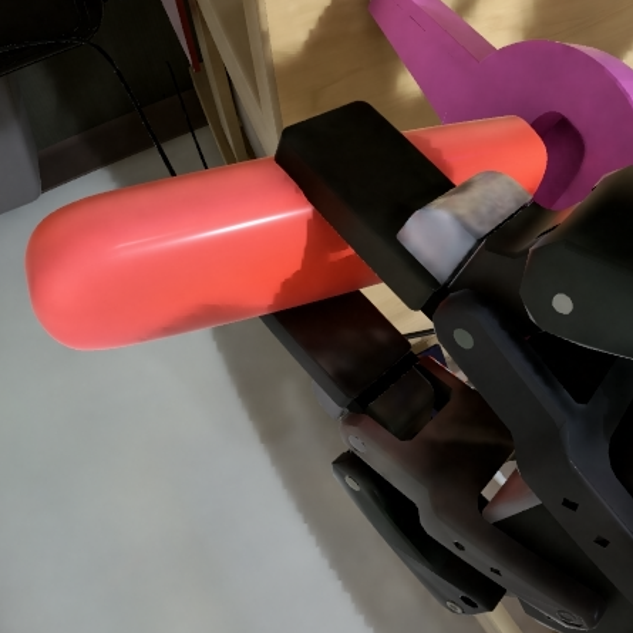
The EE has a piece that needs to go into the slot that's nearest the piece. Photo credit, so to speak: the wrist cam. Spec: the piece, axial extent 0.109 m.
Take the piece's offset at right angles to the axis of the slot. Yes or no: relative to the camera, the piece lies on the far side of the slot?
No

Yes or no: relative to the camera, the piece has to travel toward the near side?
No

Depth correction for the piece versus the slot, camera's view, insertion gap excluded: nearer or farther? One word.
farther

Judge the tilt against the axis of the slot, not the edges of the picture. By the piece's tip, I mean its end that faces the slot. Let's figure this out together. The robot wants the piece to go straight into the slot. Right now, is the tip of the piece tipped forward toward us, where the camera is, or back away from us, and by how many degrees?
Forward toward us, 4.1 degrees.

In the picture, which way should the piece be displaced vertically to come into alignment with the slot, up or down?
Up

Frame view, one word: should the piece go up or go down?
up

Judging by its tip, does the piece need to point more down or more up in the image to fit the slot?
down

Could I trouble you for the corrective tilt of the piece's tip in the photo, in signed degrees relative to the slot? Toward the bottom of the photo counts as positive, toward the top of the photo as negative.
+2.7°

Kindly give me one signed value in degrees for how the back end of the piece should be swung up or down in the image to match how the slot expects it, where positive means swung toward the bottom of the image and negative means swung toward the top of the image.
-2.7°
